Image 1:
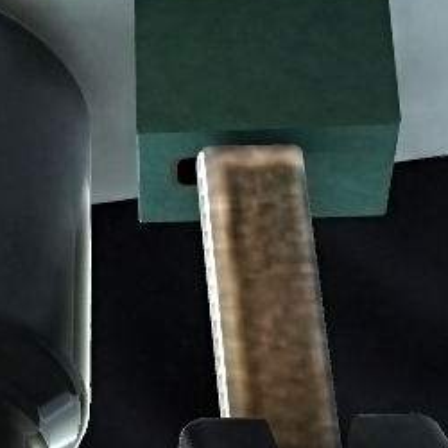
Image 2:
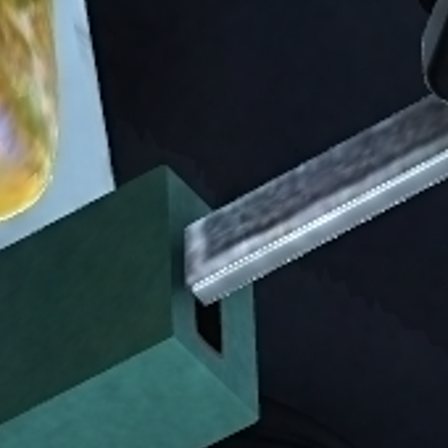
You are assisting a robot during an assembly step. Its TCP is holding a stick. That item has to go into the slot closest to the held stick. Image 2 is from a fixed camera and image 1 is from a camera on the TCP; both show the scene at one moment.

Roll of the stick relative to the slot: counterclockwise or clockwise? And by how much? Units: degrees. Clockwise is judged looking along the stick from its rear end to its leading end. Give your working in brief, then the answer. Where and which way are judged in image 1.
Across its leading end, its midline runs from (195, 154) to (300, 151)
Matched to the slot, that would run from (195, 156) to (300, 148)
So it's rolled about 4° clockwise
Final answer: clockwise, 4°

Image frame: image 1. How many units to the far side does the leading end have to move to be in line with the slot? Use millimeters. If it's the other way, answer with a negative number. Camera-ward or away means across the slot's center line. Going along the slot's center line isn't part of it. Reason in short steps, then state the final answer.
Image 1: leading end at (248, 152), slot at (232, 170)
Image 2: leading end at (191, 268), slot at (207, 306)
Let g be the gap along the axis, d the offset away from image 1's camera, and s the offset to the right in image 1
s ≈ 1.6 mm
In image 1 it looks -1.7 mm out along the axis: 0.8 g + 0.59 d = -1.7
In image 2 it looks -4.4 mm across the axis (down is positive): 0.72 d - 0.69 s = -4.4
Solving: g = 1.3 mm, d = -4.6 mm
Final answer: 4.6

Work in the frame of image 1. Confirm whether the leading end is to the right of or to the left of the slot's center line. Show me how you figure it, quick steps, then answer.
Leading end at (248, 152), slot at (232, 170)
Gap along the axis ≈ 1.2 mm
Pushed straight in, it lands at (247, 143)
Its miss has a component of 16.2 px right
Scale that way ≈ 9.82 px/mm
Offset = 16.2 / 9.82 = 1.6 mm
Final answer: right

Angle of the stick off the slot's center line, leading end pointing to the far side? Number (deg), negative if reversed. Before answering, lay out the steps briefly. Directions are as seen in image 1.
If it were straight, the stick would be seen about 53° from end-on
It's seen about 55° from end-on
Its rear end leans 55 - 53 = 2° to the far side, so its leading end points to the near side
Final answer: -2
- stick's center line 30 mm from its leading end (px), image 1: (277, 411)
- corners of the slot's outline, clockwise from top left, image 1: (177, 158), (290, 154), (287, 182), (176, 185)
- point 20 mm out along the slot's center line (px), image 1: (240, 332)
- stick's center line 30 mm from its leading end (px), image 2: (428, 141)
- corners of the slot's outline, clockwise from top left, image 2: (193, 256), (218, 280), (222, 357), (196, 332)
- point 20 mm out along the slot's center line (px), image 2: (362, 227)
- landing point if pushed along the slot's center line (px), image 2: (182, 273)

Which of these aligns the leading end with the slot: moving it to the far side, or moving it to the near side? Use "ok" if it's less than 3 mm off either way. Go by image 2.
ok
